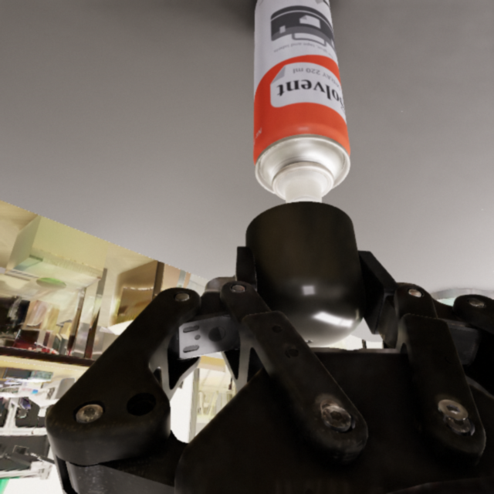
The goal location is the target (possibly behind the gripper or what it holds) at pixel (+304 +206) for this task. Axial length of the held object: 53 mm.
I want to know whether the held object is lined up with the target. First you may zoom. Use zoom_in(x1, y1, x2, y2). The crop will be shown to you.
zoom_in(170, 160, 400, 390)
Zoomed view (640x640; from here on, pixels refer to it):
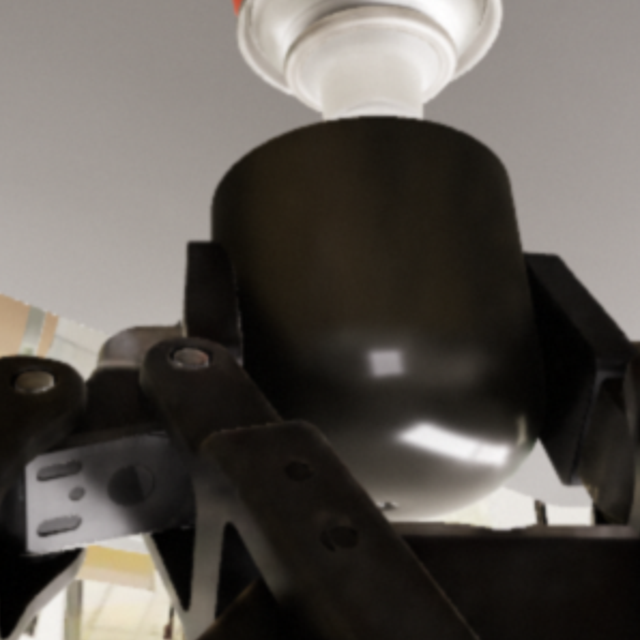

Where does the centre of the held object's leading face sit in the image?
x=358, y=210

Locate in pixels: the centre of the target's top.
x=373, y=131

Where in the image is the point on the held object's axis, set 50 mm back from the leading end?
x=383, y=486

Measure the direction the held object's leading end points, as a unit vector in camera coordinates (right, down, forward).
[0.00, -0.84, 0.54]

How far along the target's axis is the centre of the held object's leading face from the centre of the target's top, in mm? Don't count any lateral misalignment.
16 mm

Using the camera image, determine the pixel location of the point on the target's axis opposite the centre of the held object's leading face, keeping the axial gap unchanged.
x=378, y=209

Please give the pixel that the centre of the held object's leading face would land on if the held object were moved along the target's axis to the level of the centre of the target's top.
x=354, y=131

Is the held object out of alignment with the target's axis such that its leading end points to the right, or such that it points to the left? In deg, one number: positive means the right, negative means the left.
-2

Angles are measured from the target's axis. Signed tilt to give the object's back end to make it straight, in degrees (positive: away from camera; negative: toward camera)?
+6°

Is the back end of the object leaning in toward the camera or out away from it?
toward

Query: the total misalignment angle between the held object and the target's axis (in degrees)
6°
